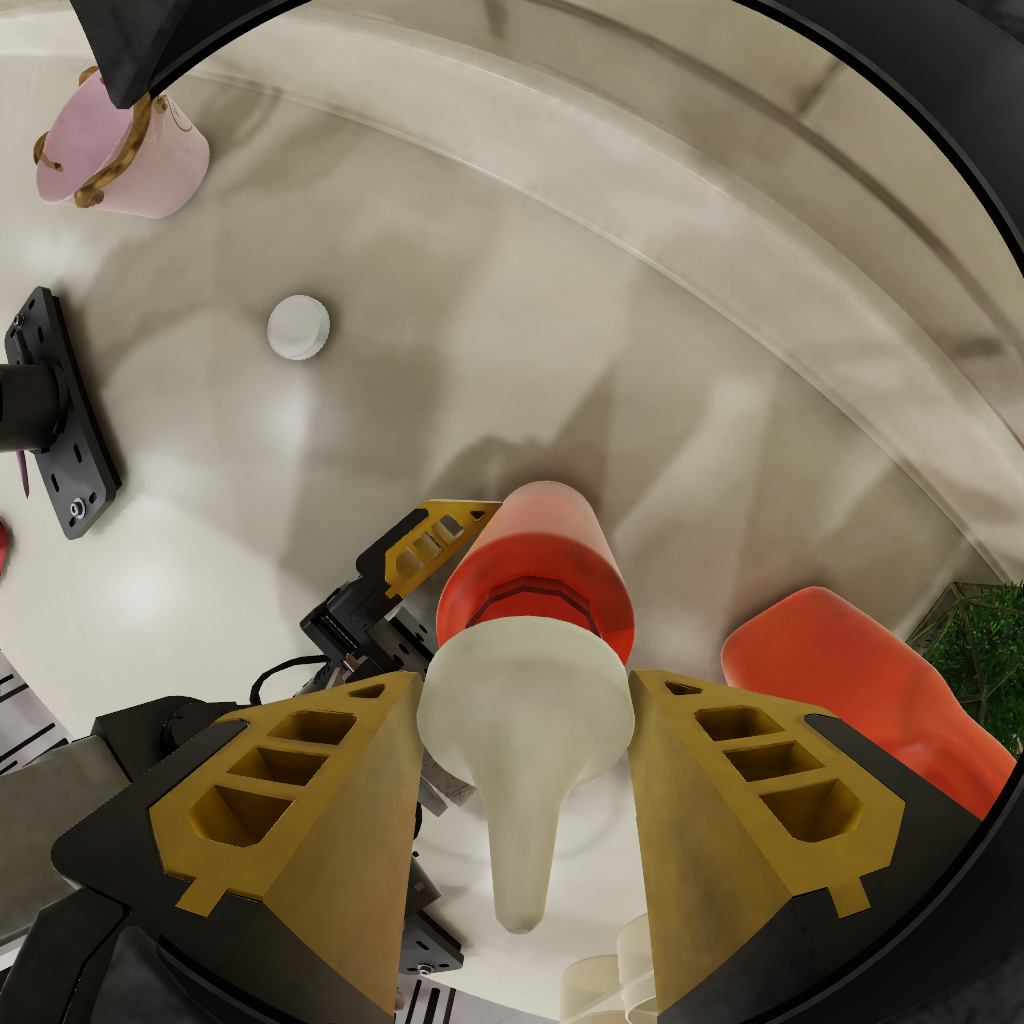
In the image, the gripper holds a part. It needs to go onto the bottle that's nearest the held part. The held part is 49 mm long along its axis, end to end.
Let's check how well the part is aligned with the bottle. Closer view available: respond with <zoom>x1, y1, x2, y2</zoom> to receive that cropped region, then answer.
<zoom>230, 460, 750, 980</zoom>
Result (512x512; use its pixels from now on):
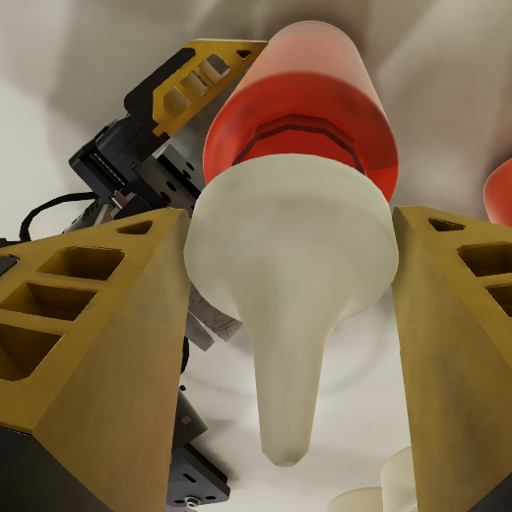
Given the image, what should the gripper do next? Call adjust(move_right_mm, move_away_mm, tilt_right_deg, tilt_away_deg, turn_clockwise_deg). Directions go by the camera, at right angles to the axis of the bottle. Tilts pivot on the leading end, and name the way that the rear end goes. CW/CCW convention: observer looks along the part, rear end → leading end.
adjust(0.0, 1.9, -4, -15, 0)
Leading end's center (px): [291, 228]
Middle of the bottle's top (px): [297, 189]
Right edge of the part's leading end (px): [389, 233]
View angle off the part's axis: 45°
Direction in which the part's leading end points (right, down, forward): [0.04, -0.42, 0.91]
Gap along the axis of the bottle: 23.4 mm
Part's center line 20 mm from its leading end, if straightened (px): [284, 284]
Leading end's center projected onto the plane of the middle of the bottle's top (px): [298, 182]
